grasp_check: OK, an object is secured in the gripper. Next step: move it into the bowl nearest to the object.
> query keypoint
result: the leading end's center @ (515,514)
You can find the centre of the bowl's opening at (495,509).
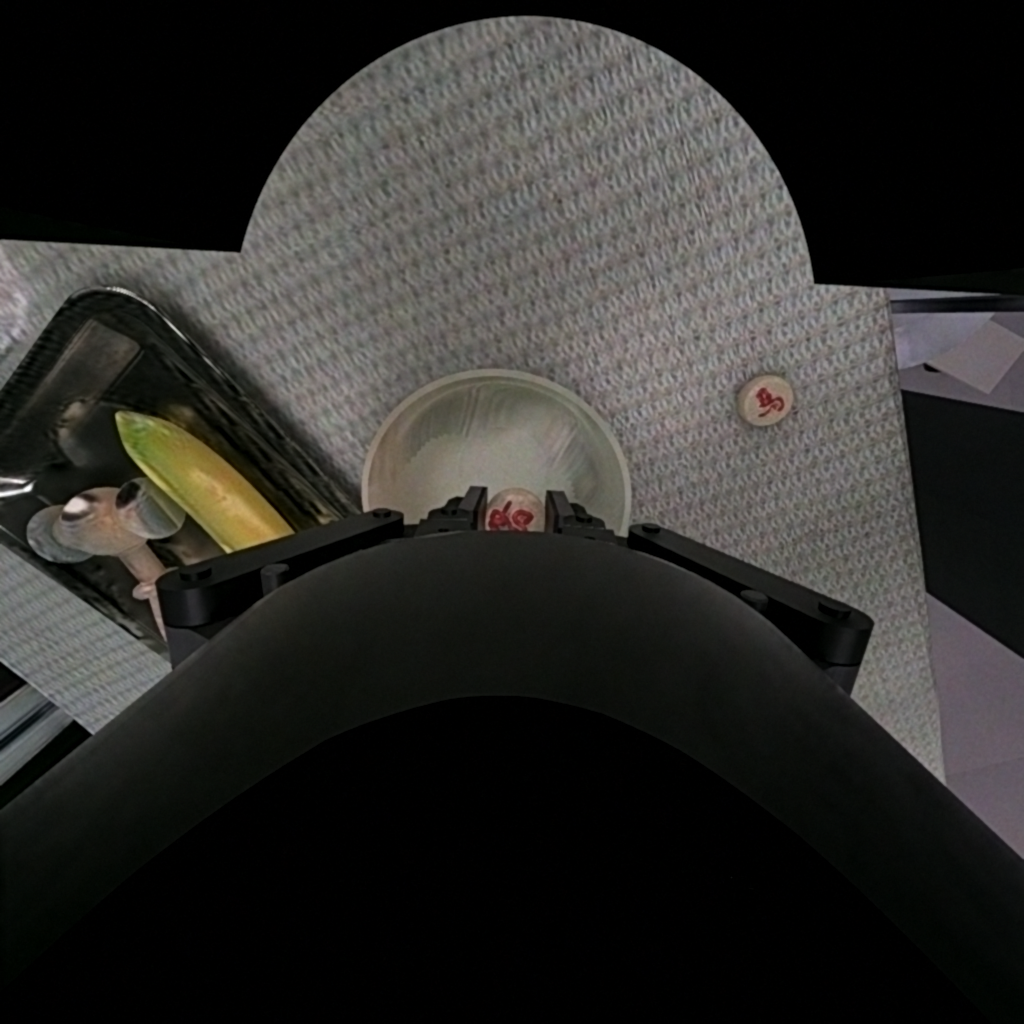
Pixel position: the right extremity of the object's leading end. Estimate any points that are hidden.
(544,517)
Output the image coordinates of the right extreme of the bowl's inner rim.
(621,523)
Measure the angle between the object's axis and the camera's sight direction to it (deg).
20.9
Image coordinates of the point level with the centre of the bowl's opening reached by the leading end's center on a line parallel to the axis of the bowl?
(516,499)
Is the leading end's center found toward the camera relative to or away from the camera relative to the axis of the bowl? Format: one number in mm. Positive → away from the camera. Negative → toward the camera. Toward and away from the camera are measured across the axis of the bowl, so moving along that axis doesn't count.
-5.9
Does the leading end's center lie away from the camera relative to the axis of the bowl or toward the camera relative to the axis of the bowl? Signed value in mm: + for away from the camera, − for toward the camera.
-5.9
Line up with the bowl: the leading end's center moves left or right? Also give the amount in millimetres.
8.7 mm left
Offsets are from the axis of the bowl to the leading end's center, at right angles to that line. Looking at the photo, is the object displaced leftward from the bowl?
No
